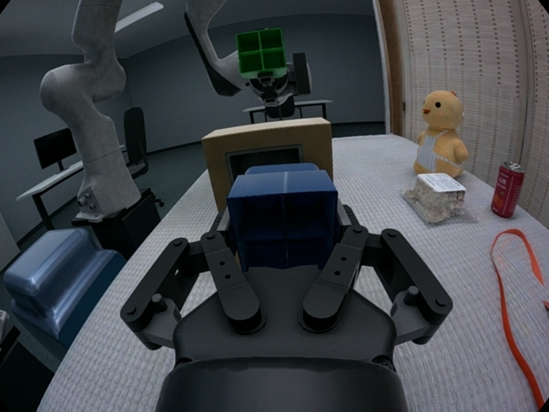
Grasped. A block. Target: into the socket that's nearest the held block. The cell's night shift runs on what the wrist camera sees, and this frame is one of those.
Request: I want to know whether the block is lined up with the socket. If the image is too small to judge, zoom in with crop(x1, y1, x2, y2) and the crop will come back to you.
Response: crop(210, 110, 370, 270)
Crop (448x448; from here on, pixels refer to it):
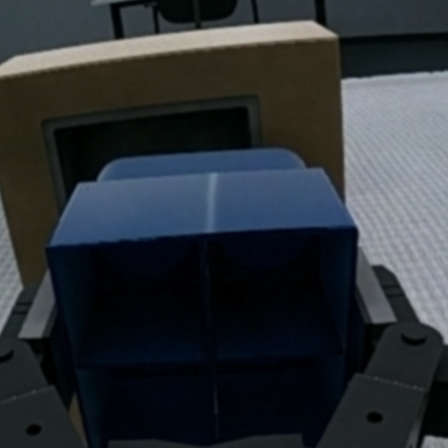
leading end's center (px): x=206, y=247
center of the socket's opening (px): x=161, y=207
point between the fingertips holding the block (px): x=207, y=288
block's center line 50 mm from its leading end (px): x=208, y=343
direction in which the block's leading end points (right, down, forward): [0.03, -0.47, 0.88]
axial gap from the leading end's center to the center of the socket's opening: 28.2 mm
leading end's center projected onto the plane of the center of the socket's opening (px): x=205, y=211
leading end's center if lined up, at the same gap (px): x=156, y=243
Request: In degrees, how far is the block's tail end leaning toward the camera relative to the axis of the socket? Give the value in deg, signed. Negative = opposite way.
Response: -1
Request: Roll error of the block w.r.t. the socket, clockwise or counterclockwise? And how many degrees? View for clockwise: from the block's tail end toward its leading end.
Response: clockwise, 2°
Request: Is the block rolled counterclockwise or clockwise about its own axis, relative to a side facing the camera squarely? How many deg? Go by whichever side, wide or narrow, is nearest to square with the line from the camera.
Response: counterclockwise, 3°
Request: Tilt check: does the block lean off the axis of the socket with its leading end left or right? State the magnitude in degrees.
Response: 0°
